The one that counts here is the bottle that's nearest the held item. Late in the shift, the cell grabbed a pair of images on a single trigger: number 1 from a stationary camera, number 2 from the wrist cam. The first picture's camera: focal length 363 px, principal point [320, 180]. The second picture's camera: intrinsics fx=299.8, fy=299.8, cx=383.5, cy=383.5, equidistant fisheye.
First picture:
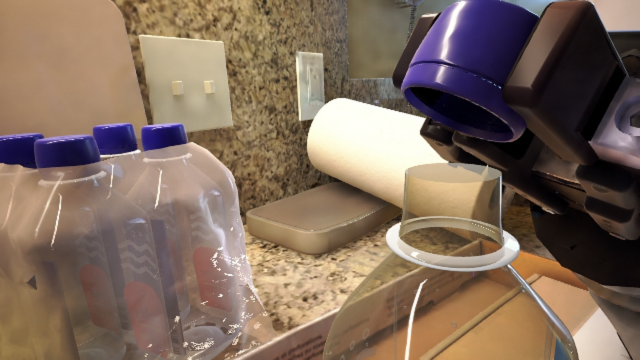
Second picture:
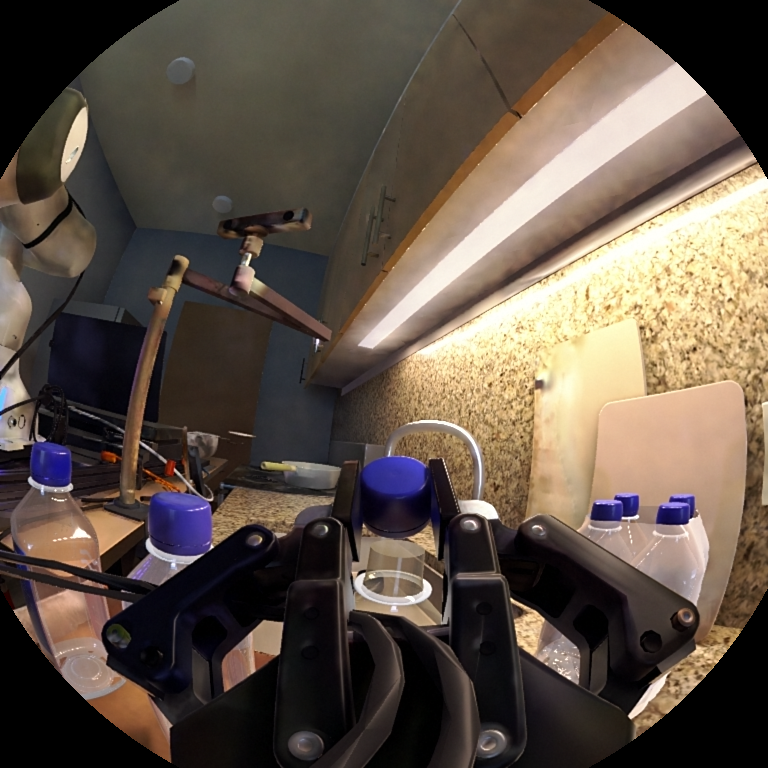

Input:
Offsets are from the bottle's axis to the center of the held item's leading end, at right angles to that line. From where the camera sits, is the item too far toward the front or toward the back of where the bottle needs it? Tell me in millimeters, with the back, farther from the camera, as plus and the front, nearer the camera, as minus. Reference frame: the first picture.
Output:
-2.7 mm
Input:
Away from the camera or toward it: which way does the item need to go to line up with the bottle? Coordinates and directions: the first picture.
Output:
away
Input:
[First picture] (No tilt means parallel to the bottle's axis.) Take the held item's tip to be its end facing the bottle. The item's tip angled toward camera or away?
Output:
toward
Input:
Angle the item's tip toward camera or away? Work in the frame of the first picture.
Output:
away
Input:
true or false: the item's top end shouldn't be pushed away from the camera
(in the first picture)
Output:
true
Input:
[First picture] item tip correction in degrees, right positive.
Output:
24.5
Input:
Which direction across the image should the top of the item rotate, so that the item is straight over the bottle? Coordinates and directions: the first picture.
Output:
Left
